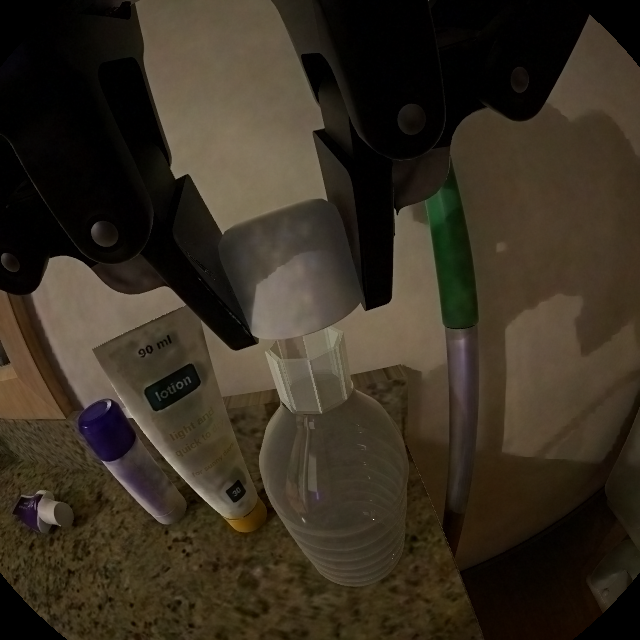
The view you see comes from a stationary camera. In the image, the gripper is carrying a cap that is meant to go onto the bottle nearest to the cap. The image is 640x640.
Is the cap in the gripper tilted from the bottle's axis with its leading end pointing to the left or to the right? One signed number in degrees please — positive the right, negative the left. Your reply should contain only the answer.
7

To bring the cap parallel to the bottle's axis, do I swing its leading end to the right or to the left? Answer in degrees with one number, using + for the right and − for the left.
-7

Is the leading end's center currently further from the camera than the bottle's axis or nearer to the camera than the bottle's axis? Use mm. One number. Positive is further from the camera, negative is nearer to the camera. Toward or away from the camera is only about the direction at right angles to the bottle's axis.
-10.0

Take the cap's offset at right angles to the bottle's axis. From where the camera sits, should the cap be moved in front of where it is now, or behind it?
behind

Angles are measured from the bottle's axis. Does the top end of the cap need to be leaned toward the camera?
No

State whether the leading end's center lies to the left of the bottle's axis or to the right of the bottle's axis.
right
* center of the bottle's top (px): (304, 341)
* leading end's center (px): (304, 306)
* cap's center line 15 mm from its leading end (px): (283, 246)
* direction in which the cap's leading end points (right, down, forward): [0.28, 0.85, 0.45]
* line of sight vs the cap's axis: 67°

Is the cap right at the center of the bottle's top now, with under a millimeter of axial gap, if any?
no
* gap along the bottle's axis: 13.7 mm
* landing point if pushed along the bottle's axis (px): (315, 356)
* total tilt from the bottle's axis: 8°
